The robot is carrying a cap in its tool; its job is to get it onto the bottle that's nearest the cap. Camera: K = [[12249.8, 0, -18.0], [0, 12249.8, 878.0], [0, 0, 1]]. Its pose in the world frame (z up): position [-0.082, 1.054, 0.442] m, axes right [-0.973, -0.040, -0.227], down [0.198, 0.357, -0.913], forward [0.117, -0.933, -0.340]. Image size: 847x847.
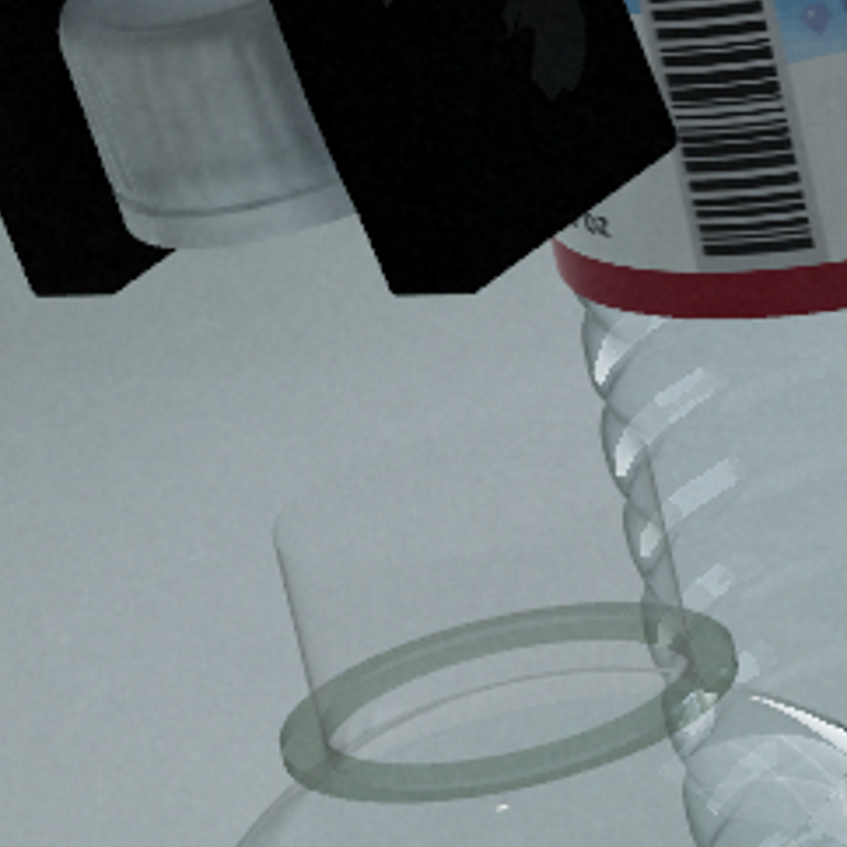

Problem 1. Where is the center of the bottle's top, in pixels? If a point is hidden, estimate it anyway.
(505, 688)

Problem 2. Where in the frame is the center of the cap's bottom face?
(332, 145)

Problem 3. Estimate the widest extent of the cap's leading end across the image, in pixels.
440 px

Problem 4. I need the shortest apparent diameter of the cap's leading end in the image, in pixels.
140 px

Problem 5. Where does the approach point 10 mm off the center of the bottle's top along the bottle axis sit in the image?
(471, 543)

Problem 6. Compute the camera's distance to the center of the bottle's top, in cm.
78.0 cm

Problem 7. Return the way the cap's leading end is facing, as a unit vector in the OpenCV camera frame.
[0.35, 0.87, 0.36]

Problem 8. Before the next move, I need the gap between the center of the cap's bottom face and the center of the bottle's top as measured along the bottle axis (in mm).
34.3 mm

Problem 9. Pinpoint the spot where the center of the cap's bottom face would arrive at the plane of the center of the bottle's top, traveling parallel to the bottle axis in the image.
(447, 642)

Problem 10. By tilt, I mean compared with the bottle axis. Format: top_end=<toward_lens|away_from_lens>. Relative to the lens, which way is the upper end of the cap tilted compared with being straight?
top_end=toward_lens

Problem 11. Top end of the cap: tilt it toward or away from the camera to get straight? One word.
away

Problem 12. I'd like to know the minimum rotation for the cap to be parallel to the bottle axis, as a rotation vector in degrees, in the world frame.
[2, -7, 0]

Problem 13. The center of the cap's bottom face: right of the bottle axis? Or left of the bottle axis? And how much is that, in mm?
Left, 2.9 mm

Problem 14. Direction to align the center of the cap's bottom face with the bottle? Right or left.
Right

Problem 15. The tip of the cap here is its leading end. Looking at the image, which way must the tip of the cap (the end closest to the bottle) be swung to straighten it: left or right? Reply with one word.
left

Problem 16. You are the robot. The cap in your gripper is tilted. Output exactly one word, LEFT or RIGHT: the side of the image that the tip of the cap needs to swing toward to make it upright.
LEFT

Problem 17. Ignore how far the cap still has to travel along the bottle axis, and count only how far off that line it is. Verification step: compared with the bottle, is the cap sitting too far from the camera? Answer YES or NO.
YES

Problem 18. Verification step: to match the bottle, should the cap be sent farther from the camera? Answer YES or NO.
NO

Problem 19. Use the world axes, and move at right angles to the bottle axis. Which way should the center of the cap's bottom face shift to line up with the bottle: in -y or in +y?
+y

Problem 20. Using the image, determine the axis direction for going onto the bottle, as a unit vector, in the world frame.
[0.00, 0.00, -1.00]

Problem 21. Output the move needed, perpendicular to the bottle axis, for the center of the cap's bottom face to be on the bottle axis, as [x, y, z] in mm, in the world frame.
[-3.8, 10.9, 0.0]

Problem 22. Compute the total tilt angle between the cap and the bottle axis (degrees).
7.4°
